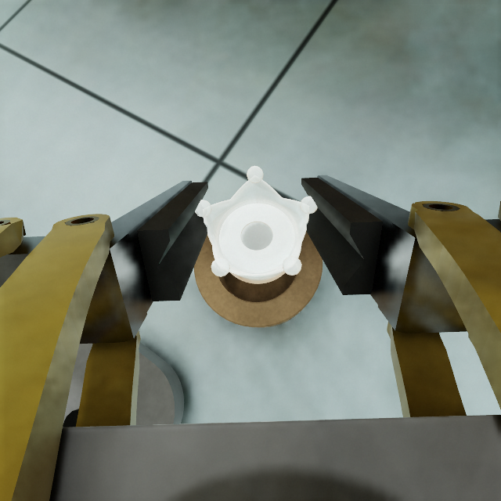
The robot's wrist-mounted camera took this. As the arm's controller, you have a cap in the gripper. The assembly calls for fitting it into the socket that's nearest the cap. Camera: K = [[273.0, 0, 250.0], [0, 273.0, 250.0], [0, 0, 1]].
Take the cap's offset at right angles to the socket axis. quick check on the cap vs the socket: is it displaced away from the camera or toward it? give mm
away from the camera, 4 mm

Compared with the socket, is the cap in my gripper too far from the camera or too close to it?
It's too far from the camera.

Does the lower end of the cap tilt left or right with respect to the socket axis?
left

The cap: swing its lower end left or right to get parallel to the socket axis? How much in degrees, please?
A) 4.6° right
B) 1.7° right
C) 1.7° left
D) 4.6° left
A

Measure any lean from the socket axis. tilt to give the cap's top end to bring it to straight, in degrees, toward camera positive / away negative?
+3.6°

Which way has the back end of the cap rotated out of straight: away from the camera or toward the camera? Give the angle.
Away from the camera, 3.6°
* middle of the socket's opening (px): (256, 260)
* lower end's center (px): (257, 247)
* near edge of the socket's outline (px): (270, 299)
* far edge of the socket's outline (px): (243, 223)
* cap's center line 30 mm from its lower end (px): (255, 220)
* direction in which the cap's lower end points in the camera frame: [0.06, 0.35, 0.93]

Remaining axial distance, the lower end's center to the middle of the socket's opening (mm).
Hard to tell from nearly end-on: about 1 to 17 mm. A side view would settle it.
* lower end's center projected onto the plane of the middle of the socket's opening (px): (259, 252)
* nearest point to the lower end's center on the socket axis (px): (254, 255)
